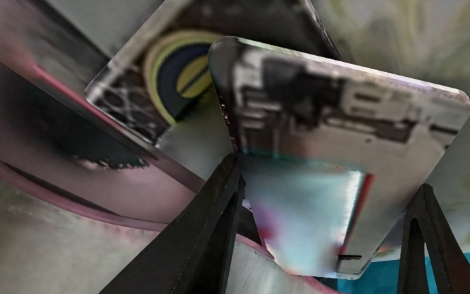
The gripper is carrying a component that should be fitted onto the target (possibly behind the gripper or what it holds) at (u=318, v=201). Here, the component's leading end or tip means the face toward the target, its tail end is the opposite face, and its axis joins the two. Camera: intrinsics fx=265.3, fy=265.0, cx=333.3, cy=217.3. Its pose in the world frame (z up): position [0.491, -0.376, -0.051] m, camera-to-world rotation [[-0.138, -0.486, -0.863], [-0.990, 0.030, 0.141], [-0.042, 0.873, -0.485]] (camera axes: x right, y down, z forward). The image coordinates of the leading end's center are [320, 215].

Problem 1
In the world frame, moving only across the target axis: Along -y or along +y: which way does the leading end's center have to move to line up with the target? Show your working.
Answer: Move right ≈ -1.9 mm, along [-0.22, -0.97, 0.00]
Move farther from the camera ≈ 7.8 mm, along [-0.97, 0.22, 0.00]
y: -1.9 × -0.97 + 7.8 × 0.22 = 3.6 mm
Answer: +y
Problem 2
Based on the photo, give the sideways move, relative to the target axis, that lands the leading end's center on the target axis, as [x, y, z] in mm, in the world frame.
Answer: [-7.2, 3.6, 0.0]
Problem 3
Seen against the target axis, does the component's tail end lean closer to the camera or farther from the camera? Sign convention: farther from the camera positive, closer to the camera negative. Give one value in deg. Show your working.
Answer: If it were straight, the component would be seen about 61° from end-on
It's seen about 57° from end-on
Its tail end leans 61 - 57 = 4° closer to the camera, so its leading end points farther from the camera
Answer: -4
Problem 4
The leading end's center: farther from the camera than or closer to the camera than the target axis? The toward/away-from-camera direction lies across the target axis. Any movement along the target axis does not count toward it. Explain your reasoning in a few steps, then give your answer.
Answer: Leading end at [320, 215], target at [318, 201]
Gap along the axis ≈ 13.9 mm
Pushed straight on, it lands at [322, 194]
Its miss has a component of 7.5 px closer to the camera
Scale that way ≈ 0.96 px/mm
Offset = 7.5 / 0.96 = 7.8 mm
Answer: Closer
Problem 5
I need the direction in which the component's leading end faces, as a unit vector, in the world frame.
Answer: [-0.07, 0.01, -1.00]
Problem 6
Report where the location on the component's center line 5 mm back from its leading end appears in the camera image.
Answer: [319, 223]
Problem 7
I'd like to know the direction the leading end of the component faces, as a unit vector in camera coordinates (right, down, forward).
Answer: [0.04, -0.84, 0.54]
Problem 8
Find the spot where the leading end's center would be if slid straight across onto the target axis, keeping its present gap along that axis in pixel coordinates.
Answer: [316, 222]
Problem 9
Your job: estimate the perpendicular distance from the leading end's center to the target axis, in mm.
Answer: 8.0 mm
